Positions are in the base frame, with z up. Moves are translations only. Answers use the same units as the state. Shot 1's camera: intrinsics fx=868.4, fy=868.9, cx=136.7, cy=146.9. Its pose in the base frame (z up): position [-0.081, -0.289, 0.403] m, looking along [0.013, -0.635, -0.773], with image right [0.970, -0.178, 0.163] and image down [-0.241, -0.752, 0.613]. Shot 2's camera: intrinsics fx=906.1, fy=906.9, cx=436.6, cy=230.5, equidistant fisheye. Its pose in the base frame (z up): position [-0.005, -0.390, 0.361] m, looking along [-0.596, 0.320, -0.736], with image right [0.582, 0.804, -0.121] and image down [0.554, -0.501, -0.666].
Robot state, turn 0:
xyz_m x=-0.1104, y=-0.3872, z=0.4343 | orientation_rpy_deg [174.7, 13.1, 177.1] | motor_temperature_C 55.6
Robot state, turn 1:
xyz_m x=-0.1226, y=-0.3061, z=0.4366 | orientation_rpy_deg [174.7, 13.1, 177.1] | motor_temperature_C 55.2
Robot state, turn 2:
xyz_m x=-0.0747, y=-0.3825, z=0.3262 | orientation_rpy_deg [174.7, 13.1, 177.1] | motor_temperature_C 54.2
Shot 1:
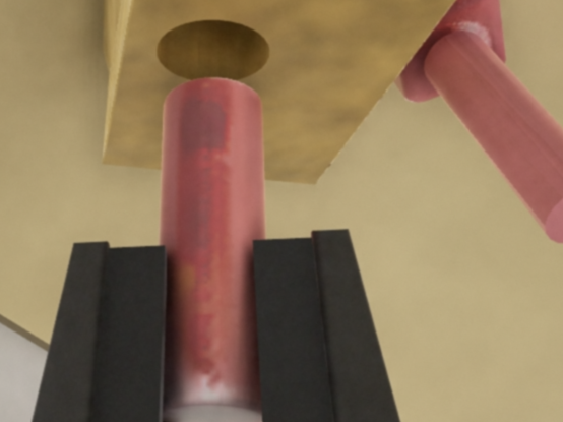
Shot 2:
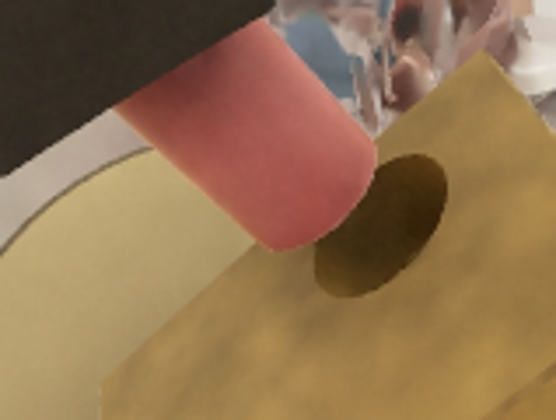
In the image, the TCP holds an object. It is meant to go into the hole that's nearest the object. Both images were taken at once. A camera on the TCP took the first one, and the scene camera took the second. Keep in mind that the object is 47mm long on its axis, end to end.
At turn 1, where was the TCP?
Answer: x=-0.1226, y=-0.3061, z=0.4366
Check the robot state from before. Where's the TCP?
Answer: x=-0.0747, y=-0.3825, z=0.3262
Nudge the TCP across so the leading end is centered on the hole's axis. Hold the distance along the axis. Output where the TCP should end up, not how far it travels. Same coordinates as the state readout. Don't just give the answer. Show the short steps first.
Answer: Now at x=-0.0747, y=-0.3825, z=0.3262
Move by x=-0.0001, y=0.0015, z=0.0007
x: -0.0747 - 0.0001 = -0.0748
y: -0.3825 + 0.0015 = -0.3810
z: 0.3262 + 0.0007 = 0.3269
Answer: x=-0.0748, y=-0.3810, z=0.3269
